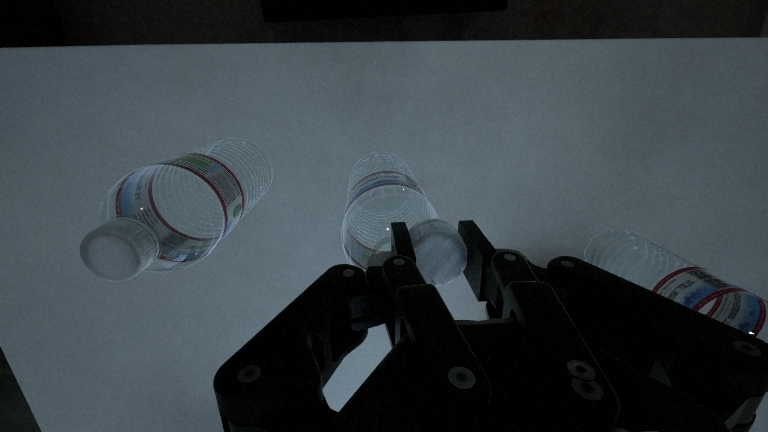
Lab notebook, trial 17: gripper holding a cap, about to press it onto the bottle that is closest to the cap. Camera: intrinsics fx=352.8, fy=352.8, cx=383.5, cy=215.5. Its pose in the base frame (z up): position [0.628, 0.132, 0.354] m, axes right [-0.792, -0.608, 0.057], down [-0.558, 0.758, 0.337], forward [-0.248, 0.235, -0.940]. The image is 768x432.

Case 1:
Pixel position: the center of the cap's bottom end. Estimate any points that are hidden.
(431, 245)

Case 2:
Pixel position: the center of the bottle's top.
(396, 261)

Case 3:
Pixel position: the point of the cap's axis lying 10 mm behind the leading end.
(435, 255)

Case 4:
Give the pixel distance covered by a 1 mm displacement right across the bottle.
1.8

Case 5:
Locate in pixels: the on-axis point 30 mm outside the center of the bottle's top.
(402, 290)

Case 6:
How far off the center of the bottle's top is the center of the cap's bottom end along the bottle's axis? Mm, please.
18.4 mm

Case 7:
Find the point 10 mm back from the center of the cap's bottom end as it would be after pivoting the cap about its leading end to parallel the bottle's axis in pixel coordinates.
(436, 255)

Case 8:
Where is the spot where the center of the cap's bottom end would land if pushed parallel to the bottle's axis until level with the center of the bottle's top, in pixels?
(425, 231)

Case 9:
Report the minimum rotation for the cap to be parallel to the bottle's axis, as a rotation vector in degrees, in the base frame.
[1, 0, 0]

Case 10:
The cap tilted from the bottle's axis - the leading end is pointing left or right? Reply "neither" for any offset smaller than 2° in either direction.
neither

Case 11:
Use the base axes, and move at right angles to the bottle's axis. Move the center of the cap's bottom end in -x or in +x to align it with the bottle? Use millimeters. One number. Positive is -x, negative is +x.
-1.7

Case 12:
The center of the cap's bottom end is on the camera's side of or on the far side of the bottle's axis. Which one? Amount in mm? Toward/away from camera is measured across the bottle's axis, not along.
11.8 mm to the camera's side

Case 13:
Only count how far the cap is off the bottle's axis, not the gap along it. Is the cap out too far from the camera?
No

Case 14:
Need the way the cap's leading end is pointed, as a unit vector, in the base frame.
[0.01, -0.01, -1.00]

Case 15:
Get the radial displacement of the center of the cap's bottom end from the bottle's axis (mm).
22.9
